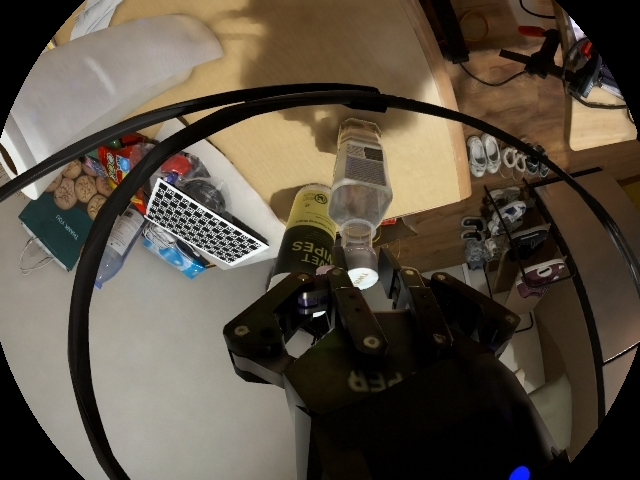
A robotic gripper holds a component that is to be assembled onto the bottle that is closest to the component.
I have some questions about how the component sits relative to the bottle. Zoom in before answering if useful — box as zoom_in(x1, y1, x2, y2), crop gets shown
zoom_in(310, 200, 410, 300)
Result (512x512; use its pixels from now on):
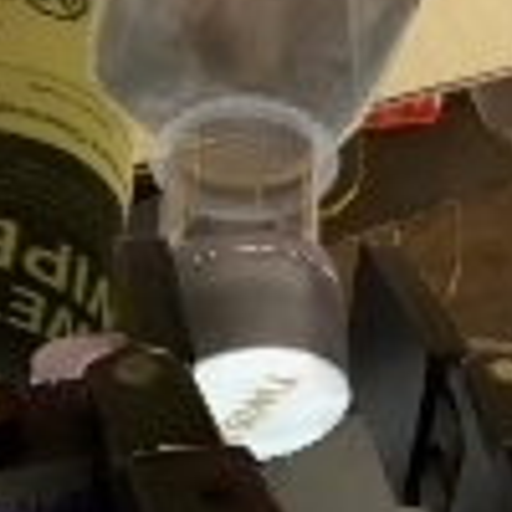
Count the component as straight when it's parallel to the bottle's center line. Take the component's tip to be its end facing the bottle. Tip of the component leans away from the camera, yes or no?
Yes
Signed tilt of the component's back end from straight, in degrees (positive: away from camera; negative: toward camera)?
-5°
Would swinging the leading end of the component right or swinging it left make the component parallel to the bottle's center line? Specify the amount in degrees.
Right, 9°
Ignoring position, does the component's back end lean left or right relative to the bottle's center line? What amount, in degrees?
Right, 9°
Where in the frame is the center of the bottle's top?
(239, 258)
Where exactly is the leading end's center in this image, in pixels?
(237, 296)
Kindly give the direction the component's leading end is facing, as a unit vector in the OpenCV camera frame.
[-0.01, -0.71, 0.70]
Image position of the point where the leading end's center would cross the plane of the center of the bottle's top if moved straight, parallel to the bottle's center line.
(239, 256)
